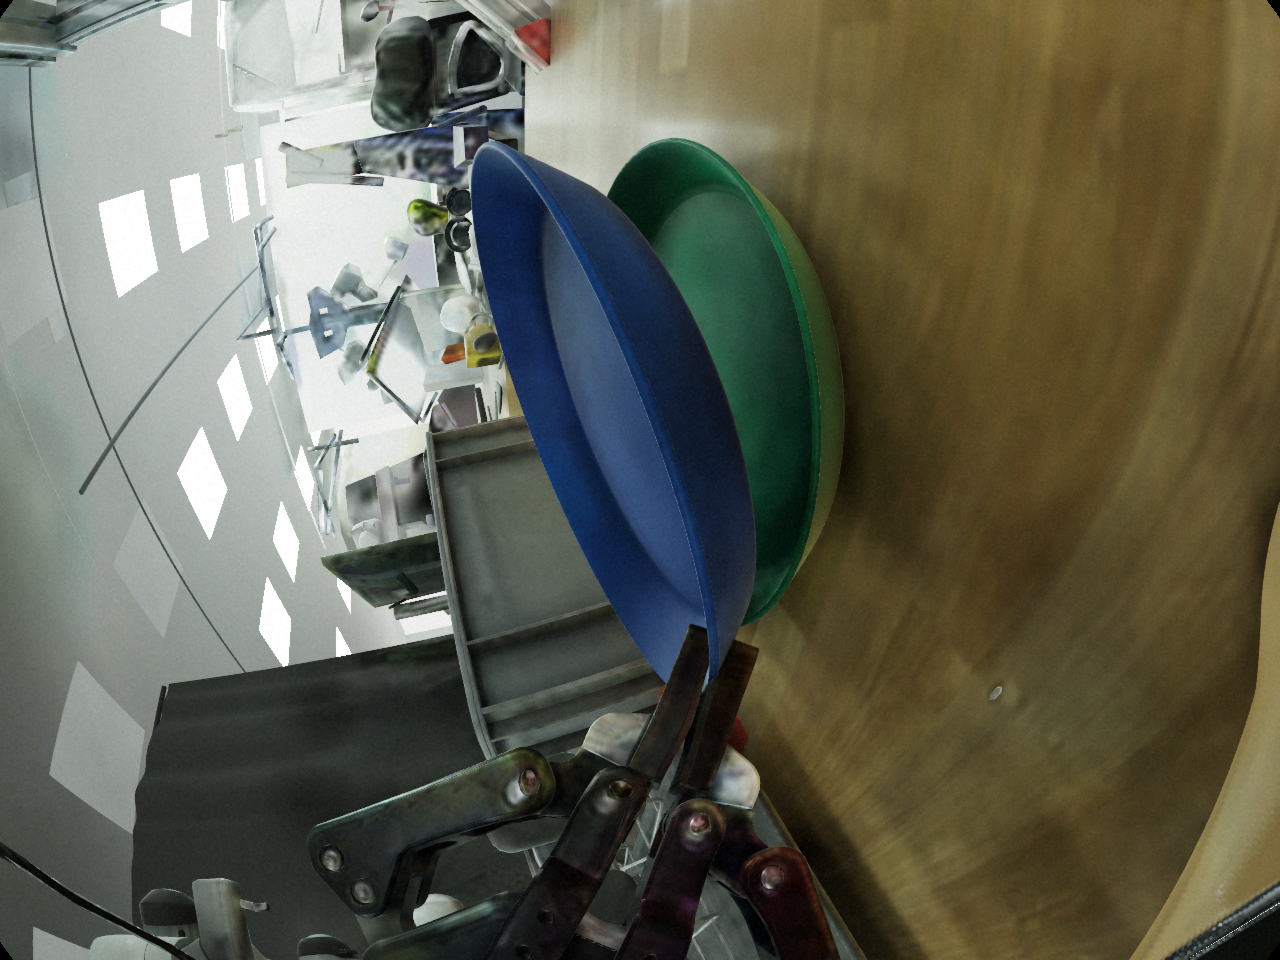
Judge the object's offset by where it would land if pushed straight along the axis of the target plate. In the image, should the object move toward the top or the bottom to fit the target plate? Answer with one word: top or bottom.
top
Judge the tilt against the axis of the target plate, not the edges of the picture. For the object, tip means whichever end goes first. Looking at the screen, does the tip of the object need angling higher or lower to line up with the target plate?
Lower
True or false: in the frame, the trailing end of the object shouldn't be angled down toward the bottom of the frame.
True
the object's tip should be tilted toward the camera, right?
no
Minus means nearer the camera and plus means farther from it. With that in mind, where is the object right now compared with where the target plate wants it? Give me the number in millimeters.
-21 mm
